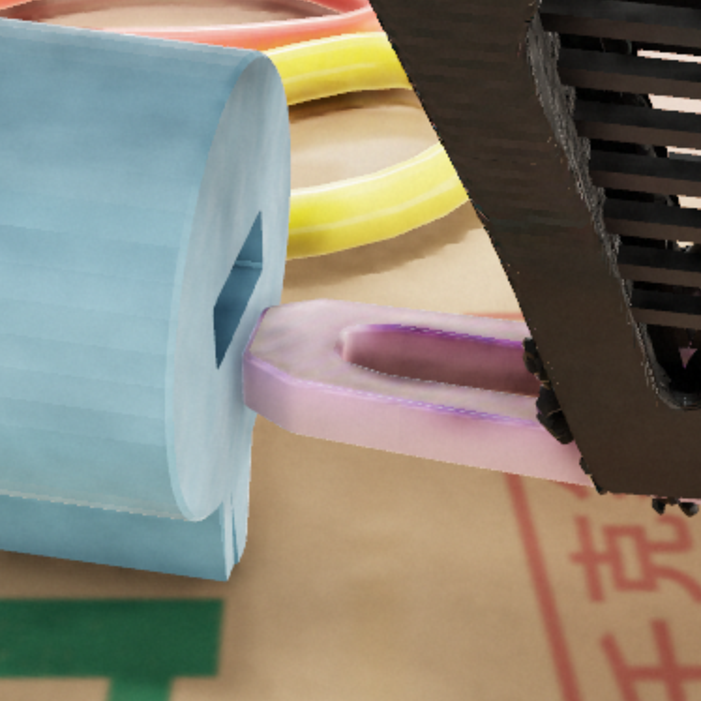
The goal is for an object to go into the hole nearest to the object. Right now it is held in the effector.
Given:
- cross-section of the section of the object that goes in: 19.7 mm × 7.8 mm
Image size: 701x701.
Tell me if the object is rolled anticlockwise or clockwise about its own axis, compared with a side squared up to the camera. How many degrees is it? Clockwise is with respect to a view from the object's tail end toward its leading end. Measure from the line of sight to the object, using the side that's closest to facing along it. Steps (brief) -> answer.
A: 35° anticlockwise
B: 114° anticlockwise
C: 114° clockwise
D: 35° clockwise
Across its leading end, its midline runs from [250, 384] to [252, 326]
Square to the camera, that would run from [245, 390] to [256, 321]
So it's rolled about 35° anticlockwise
Answer: A
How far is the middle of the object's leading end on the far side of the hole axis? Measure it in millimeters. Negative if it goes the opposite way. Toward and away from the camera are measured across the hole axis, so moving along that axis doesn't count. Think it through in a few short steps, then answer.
Leading end at [251, 355], hole at [239, 287]
Gap along the axis ≈ 0.4 mm
Pushed straight in, it lands at [248, 355]
Its miss has a component of 17.9 px further from the camera
Scale that way ≈ 1.93 px/mm
Offset = 17.9 / 1.93 = 9.3 mm
Answer: 9.3
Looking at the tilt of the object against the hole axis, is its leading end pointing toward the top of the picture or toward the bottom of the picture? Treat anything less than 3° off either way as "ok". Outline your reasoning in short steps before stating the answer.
Leading end at [251, 355]
30 mm back along its center line: [522, 394]
If it were straight, that would be at [523, 392]
The difference has a component of 2.2 px toward the bottom of the picture
At about 9.21 px/mm, that's 2.2 / 9.21 = 0.2 mm
Its tail end leans asin(0.2 / 30) = 0° that way
Answer: ok
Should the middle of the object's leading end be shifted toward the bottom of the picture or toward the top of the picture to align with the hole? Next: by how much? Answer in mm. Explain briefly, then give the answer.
Leading end at [251, 355], hole at [239, 287]
Gap along the axis ≈ 0.4 mm
Pushed straight in, it lands at [248, 355]
Its miss has a component of 66.5 px toward the bottom of the picture
Scale that way ≈ 9.41 px/mm
Offset = 66.5 / 9.41 = 7.1 mm
Answer: up, 7.1 mm
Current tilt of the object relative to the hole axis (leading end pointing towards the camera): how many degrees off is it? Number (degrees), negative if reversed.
1
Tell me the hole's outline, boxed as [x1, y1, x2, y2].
[212, 214, 263, 366]
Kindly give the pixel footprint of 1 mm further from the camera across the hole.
2.1
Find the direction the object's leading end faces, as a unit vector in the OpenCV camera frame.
[-0.99, -0.14, 0.02]
